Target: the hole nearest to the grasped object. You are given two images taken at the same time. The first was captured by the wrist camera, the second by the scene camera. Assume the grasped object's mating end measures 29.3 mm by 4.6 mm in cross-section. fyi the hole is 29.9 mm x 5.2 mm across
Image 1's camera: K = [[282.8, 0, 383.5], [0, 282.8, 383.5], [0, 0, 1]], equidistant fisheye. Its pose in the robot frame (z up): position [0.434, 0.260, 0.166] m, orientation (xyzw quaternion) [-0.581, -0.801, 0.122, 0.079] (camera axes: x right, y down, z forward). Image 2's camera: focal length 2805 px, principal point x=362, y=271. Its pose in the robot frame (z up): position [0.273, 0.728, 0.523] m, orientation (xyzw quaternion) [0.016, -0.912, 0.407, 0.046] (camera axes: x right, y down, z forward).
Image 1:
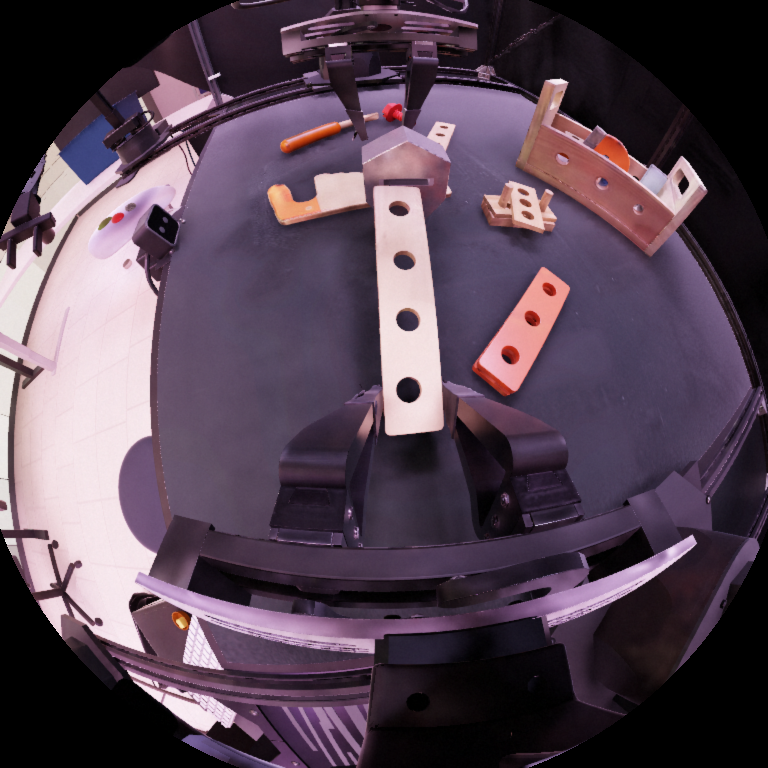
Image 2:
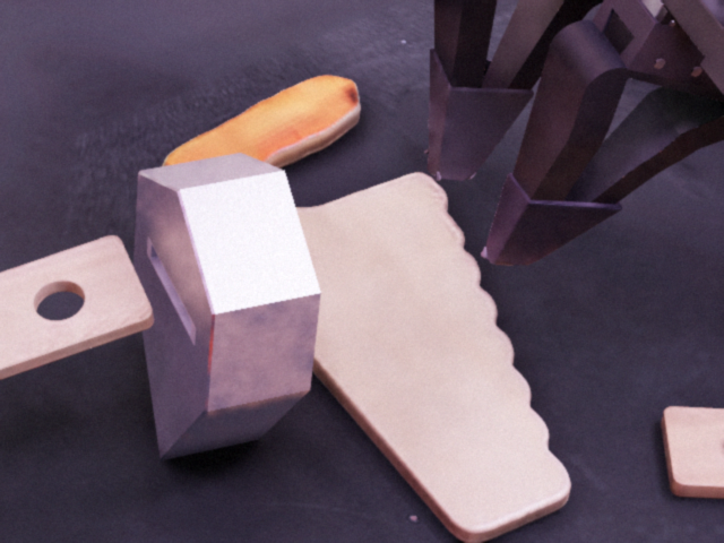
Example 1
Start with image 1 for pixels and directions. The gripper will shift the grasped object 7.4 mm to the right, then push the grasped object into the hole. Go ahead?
Not yet. Tilt the grasped object's back end 3 degrees to the right and 12 degrees nearer to the camera, pivoting on its leading end. Roll it 5 degrees anticlockwise, as seen from its back end. Then make that move, and guide it straight in.
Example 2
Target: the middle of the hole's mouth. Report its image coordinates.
x=406, y=181
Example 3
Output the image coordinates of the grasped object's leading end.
x=396, y=188
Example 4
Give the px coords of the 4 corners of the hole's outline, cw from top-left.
x=383, y=179, x=429, y=178, x=429, y=184, x=383, y=185
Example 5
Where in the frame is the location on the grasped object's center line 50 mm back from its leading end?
x=402, y=250
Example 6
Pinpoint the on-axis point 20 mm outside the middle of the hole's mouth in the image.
x=410, y=198
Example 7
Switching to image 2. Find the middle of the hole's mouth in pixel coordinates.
x=170, y=290
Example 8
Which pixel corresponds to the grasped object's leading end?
x=137, y=278
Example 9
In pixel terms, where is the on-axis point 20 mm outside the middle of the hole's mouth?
x=92, y=305
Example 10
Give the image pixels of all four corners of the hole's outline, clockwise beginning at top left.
x=151, y=243, x=191, y=321, x=190, y=337, x=150, y=259
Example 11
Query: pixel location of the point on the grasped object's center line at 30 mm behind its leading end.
x=22, y=318
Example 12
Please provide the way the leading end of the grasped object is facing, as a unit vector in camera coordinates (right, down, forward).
[0.93, -0.32, 0.19]
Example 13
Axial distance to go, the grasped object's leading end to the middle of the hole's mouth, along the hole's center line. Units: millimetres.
6.0 mm
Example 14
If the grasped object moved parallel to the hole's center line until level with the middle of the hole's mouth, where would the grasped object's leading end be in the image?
x=161, y=274
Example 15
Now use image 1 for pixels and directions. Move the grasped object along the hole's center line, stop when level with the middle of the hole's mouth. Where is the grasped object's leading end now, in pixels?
x=395, y=183
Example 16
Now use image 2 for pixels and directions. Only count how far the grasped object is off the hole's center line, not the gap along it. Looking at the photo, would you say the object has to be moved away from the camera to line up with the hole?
No
